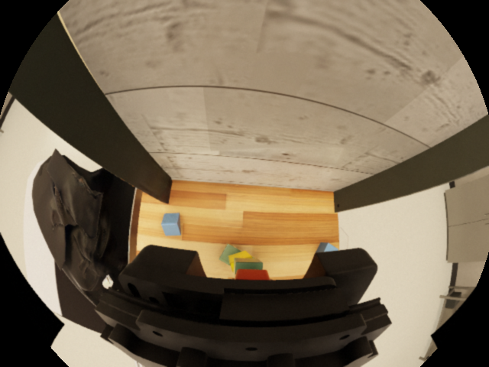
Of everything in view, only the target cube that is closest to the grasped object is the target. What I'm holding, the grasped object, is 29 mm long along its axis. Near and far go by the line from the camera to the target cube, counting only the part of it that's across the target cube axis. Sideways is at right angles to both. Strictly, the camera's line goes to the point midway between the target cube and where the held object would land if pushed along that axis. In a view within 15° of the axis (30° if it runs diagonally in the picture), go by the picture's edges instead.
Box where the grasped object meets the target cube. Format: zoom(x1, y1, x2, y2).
zoom(180, 230, 280, 330)
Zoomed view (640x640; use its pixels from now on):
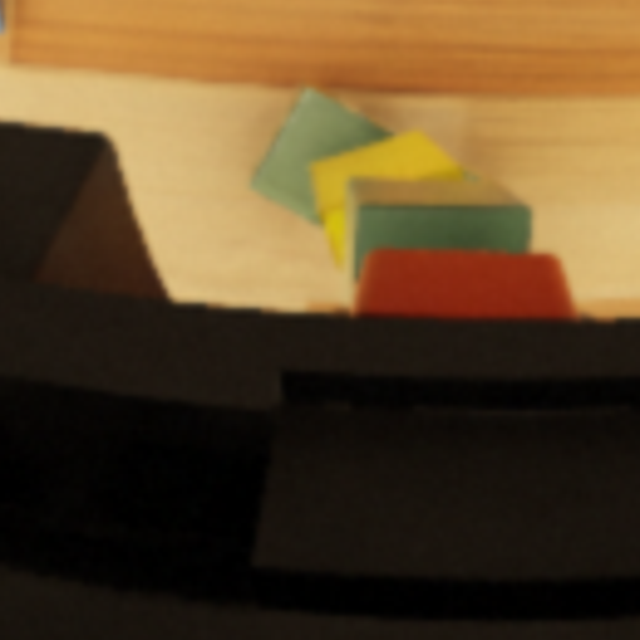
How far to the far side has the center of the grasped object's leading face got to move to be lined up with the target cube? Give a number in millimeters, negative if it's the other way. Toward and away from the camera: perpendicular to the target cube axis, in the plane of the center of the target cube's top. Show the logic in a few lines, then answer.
Leading end at (460, 337), target cube at (442, 289)
Gap along the axis ≈ 17.9 mm
Pushed straight on, it lands at (442, 306)
Its miss has a component of 15.8 px to the far side
Scale that way ≈ 5.59 px/mm
Offset = 15.8 / 5.59 = 2.8 mm
Answer: -2.8
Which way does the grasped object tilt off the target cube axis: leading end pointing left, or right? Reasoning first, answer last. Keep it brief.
Leading end at (460, 337)
10 mm back along its center line: (460, 362)
If it were straight, that would be at (471, 358)
The difference has a component of 12.1 px left
At about 7.08 px/mm, that's 12.1 / 7.08 = 1.7 mm
Its tail end leans asin(1.7 / 10) = 10° that way, so its leading end points right
Answer: right
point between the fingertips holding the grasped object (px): (453, 333)
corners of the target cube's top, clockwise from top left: (356, 203), (535, 206), (525, 368), (348, 368)
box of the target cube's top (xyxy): [348, 203, 535, 368]
